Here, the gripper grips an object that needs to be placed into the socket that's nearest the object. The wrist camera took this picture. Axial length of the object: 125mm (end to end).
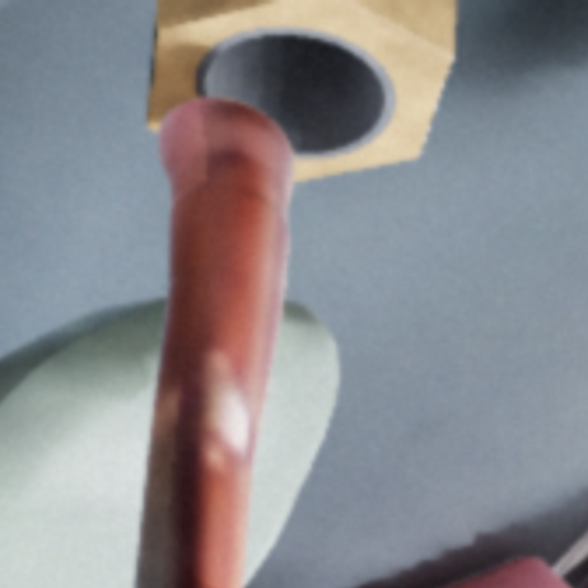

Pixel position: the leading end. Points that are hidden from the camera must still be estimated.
(226, 136)
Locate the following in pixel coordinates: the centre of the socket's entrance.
(293, 96)
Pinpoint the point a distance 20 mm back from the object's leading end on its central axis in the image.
(215, 369)
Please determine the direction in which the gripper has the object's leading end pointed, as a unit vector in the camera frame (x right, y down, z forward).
[0.05, -0.93, 0.37]
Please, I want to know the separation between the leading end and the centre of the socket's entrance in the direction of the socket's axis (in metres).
0.0036 m
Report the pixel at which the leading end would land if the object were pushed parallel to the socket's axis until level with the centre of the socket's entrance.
(229, 94)
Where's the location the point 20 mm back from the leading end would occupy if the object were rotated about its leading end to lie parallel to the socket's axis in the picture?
(207, 381)
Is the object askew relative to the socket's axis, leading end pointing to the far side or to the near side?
Far side
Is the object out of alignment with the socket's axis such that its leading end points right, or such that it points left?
Left
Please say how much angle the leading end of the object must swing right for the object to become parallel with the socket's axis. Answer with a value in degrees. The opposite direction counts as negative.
2
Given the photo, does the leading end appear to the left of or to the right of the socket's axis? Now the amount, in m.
Left, 0.0048 m
